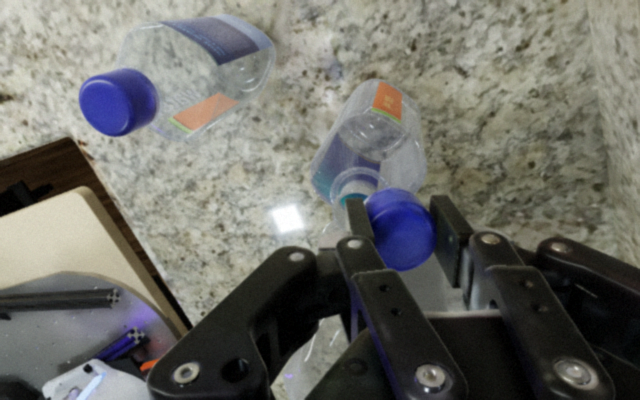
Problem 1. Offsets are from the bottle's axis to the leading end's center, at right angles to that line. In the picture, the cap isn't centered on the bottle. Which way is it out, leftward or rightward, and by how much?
Rightward, 16.0 mm
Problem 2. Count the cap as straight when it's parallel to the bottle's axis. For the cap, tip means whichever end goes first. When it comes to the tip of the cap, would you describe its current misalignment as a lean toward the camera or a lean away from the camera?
Away
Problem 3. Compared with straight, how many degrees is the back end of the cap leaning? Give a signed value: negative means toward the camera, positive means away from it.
-12°
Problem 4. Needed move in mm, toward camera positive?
-6.8 mm
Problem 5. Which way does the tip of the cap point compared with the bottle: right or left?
Left
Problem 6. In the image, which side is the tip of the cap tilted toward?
Left
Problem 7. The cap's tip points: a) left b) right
a
